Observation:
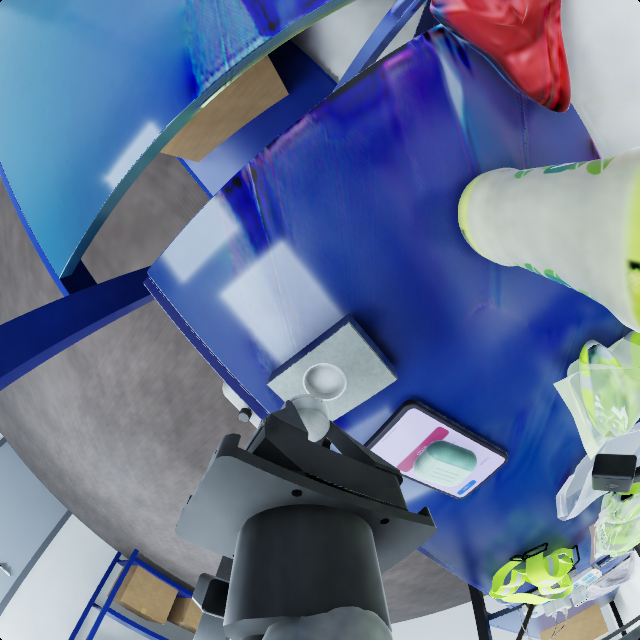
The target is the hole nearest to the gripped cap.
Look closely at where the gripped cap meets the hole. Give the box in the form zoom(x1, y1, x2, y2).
zoom(270, 340, 380, 450)
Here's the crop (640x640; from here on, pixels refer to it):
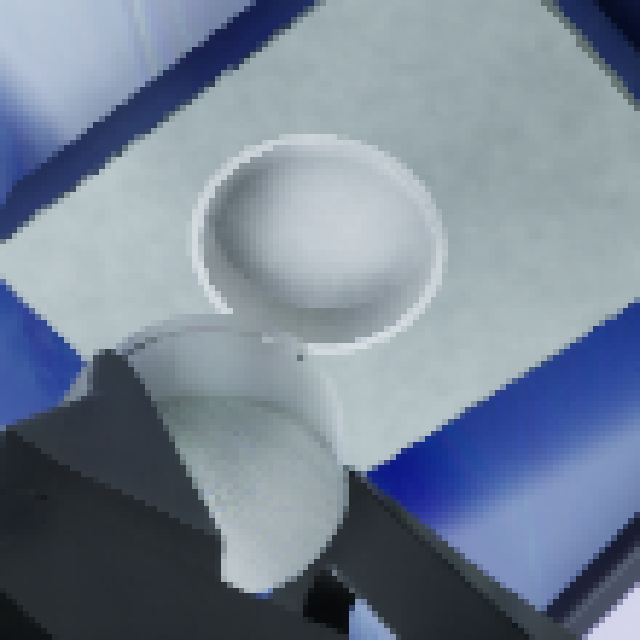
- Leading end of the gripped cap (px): (212, 421)
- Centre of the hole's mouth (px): (317, 247)
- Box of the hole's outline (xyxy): [199, 143, 435, 345]
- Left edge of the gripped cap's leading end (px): (83, 405)
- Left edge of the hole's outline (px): (200, 226)
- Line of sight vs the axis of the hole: 31 deg
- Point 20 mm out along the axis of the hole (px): (304, 329)
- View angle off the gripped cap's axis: 35 deg
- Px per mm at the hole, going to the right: 7.5
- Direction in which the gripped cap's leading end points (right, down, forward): [-0.03, -0.32, 0.95]
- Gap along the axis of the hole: 33.7 mm
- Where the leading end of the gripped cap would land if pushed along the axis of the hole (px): (243, 275)

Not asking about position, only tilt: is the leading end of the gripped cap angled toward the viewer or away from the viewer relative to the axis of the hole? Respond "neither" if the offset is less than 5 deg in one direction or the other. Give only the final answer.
neither

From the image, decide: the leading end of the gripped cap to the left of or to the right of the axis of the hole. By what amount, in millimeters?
Left, 9.0 mm

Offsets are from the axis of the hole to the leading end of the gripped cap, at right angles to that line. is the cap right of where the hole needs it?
no

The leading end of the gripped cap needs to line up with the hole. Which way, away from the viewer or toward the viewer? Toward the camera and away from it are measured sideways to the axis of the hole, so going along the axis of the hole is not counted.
Toward

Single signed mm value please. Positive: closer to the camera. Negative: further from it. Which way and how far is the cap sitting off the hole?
-6.4

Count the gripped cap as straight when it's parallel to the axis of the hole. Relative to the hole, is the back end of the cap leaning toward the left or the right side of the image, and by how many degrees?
Toward the right side, 7 degrees

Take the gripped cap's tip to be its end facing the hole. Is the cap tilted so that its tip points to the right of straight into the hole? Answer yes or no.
no
